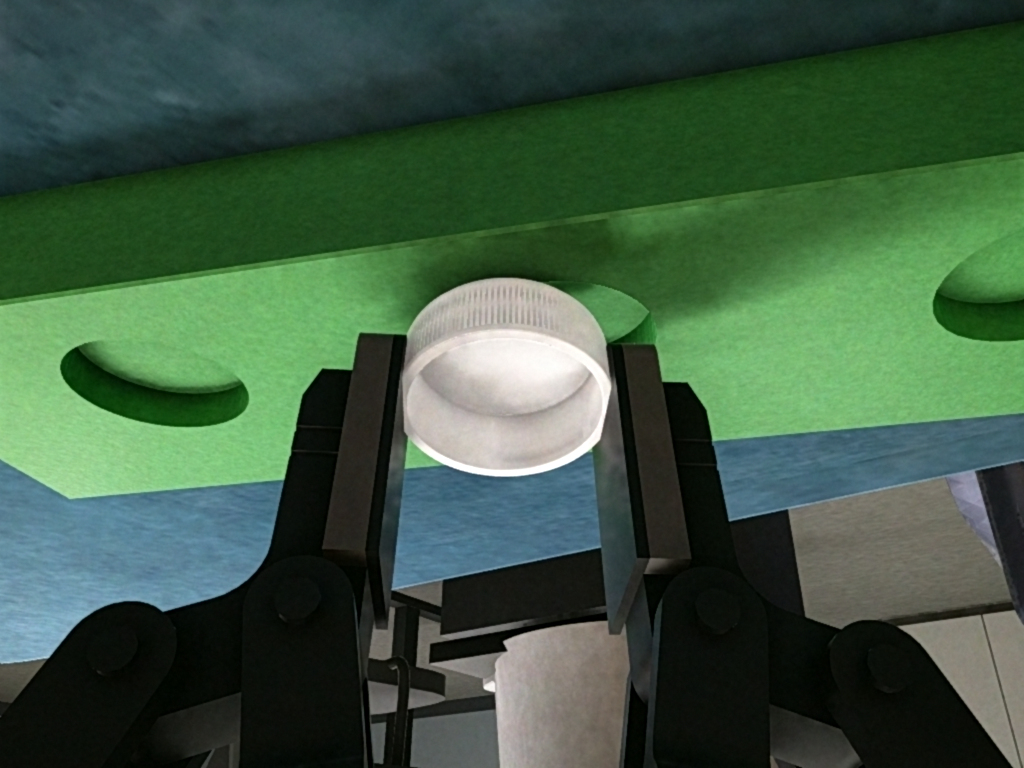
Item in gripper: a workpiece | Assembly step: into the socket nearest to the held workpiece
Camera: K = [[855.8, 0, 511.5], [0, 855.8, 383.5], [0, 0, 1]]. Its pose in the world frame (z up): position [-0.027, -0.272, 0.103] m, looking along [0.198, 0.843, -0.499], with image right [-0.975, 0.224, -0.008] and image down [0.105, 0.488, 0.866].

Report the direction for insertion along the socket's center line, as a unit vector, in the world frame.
[0.00, 0.00, -1.00]

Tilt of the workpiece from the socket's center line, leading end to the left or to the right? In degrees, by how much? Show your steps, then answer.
Leading end at (505, 347)
10 mm back along its center line: (505, 394)
If it were straight, that would be at (504, 403)
The difference has a component of 1.3 px to the right
At about 6.6 px/mm, that's 1.3 / 6.6 = 0.2 mm
Its back end leans asin(0.2 / 10) = 1° that way, so its leading end points to the left
Answer: 1° left

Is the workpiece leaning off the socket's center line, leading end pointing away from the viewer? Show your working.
Leading end at (505, 347)
10 mm back along its center line: (505, 394)
If it were straight, that would be at (504, 403)
The difference has a component of 7.5 px toward the viewer
At about 3.21 px/mm, that's 7.5 / 3.21 = 2.3 mm
Its back end leans asin(2.3 / 10) = 13° that way, so its leading end points away from the viewer
Answer: Yes

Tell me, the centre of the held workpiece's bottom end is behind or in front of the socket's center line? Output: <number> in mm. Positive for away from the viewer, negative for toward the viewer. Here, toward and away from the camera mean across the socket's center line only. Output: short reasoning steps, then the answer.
Leading end at (505, 347), socket at (557, 340)
Gap along the axis ≈ 6.2 mm
Pushed straight in, it lands at (505, 315)
Its miss has a component of 25.1 px toward the viewer
Scale that way ≈ 3.36 px/mm
Offset = 25.1 / 3.36 = 7.5 mm
Answer: -7.5

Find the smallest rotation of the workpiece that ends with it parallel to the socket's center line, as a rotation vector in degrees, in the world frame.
[-13, 4, 0]

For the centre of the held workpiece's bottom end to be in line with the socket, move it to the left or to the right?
Right

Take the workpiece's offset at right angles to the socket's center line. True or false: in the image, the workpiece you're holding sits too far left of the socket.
True
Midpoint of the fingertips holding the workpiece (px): (504, 408)
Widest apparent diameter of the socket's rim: 197 px
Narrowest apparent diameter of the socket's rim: 107 px
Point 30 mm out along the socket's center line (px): (561, 506)
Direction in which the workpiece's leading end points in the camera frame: [-0.01, -0.73, 0.69]
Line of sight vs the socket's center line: 57°
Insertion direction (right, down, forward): [0.01, -0.87, 0.50]
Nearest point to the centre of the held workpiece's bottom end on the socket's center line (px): (558, 371)
